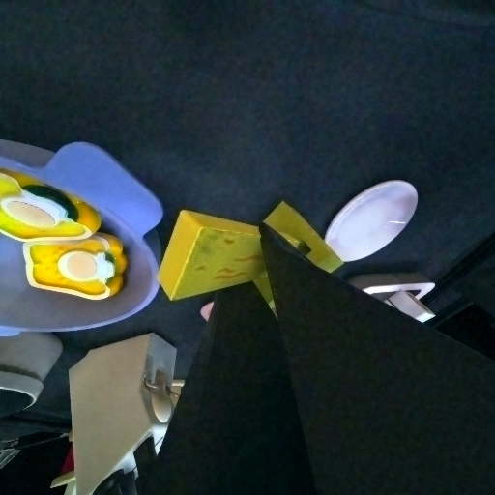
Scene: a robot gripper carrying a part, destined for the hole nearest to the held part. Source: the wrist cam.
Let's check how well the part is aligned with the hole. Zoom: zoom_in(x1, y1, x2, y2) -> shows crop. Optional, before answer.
zoom_in(150, 120, 380, 350)
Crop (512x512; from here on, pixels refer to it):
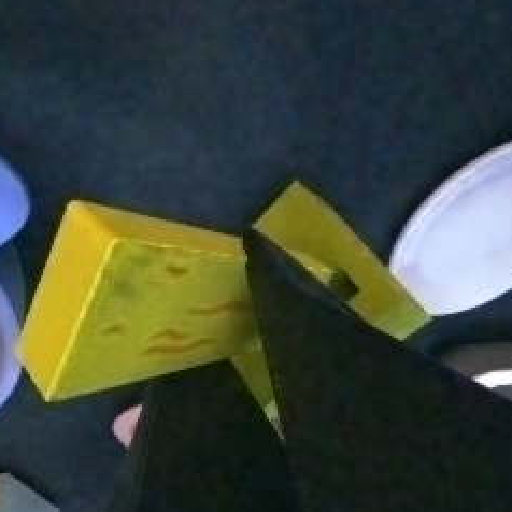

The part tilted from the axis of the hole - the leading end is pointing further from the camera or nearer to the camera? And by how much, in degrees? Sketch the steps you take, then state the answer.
Leading end at [297, 298]
50 mm back along its center line: [187, 300]
If it were straight, that would be at [167, 240]
The difference has a component of 34.3 px nearer to the camera
At about 3.15 px/mm, that's 34.3 / 3.15 = 10.9 mm
Its tail end leans asin(10.9 / 50) = 13° that way, so its leading end points further from the camera
=> 13 degrees further

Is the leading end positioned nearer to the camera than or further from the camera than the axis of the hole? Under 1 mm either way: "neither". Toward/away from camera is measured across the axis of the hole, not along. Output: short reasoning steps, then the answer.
Leading end at [297, 298], hole at [312, 304]
Gap along the axis ≈ 5.0 mm
Pushed straight in, it lands at [305, 302]
Its miss has a component of 7.2 px further from the camera
Scale that way ≈ 2.88 px/mm
Offset = 7.2 / 2.88 = 2.5 mm
=> further

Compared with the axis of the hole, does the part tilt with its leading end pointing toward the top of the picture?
yes

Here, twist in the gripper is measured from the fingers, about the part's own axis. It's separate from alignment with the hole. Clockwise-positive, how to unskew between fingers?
+15°

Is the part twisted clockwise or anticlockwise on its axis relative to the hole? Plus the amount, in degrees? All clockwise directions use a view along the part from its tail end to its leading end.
15 degrees anticlockwise

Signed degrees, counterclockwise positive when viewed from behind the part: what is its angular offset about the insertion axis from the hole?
+15

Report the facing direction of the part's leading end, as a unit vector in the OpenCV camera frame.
[0.58, 0.02, 0.81]

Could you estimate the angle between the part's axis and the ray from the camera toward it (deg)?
24

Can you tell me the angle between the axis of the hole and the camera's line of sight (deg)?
32
